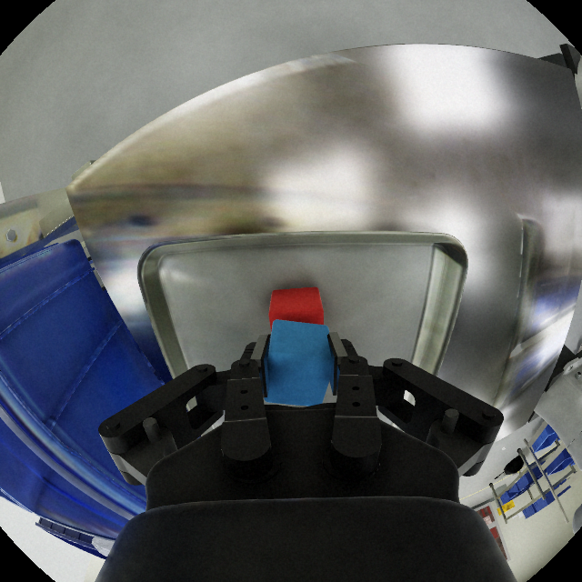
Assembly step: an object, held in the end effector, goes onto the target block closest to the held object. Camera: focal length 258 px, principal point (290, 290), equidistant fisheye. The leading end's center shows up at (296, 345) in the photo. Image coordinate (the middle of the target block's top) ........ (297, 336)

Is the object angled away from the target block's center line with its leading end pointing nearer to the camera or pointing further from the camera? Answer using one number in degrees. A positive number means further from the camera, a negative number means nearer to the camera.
1
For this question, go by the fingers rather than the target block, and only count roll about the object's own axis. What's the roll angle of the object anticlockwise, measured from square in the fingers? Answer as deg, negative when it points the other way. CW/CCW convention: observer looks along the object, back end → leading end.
-10
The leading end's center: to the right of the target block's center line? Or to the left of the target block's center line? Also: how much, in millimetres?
Left, 1 mm
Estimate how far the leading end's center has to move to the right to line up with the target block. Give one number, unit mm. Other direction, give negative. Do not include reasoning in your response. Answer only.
1
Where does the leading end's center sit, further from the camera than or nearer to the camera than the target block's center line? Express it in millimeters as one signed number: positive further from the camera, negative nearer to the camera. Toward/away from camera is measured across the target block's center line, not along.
0
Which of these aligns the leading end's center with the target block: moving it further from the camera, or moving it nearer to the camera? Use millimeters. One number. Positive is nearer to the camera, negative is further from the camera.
0
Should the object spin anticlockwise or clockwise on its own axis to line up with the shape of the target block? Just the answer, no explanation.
Anticlockwise
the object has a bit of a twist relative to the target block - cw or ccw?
cw
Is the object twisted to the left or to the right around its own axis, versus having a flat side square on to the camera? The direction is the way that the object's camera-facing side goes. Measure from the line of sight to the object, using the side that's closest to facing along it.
Right
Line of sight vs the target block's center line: 36°
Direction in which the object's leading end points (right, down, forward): [0.01, -0.41, 0.91]
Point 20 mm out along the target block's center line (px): (298, 355)
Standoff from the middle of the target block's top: 10 mm
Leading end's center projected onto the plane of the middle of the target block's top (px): (296, 336)
